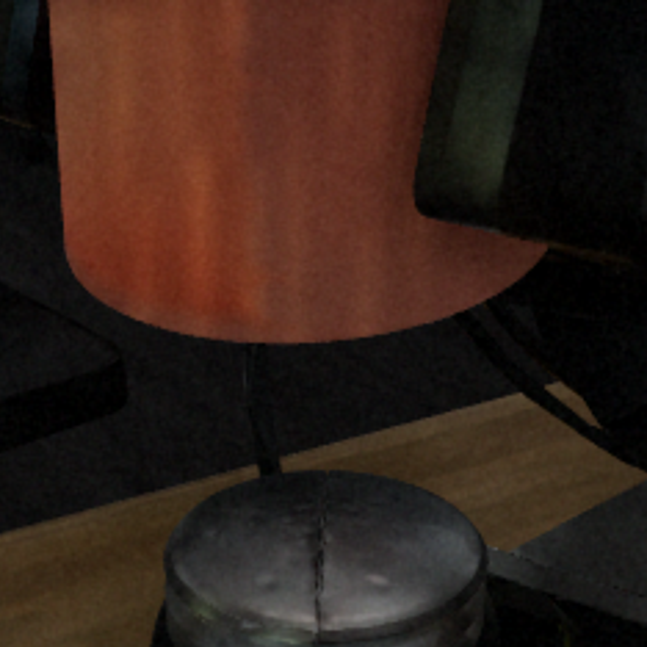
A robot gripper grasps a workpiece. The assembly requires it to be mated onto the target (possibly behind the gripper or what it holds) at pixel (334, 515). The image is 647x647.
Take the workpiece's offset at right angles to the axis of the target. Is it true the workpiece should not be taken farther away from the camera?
No
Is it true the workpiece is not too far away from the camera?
Yes
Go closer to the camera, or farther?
Farther.
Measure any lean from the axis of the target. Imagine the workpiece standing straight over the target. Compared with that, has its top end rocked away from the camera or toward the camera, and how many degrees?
Toward the camera, 5 degrees.
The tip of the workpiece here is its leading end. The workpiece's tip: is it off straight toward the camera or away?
Away, by 5°.
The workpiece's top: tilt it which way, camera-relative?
Away from the camera.
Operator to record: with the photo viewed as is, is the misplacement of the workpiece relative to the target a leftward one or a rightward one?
Leftward
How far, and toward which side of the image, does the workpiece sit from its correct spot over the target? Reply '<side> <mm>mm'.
left 2.3mm
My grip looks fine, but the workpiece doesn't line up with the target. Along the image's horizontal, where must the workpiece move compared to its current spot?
To the right of it.
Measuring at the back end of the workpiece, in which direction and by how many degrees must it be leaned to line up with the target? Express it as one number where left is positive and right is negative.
-4°
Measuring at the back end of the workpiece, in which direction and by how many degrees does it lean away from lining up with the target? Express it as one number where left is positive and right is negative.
+4°
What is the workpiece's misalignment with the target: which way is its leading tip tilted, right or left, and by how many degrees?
Right, 4 degrees
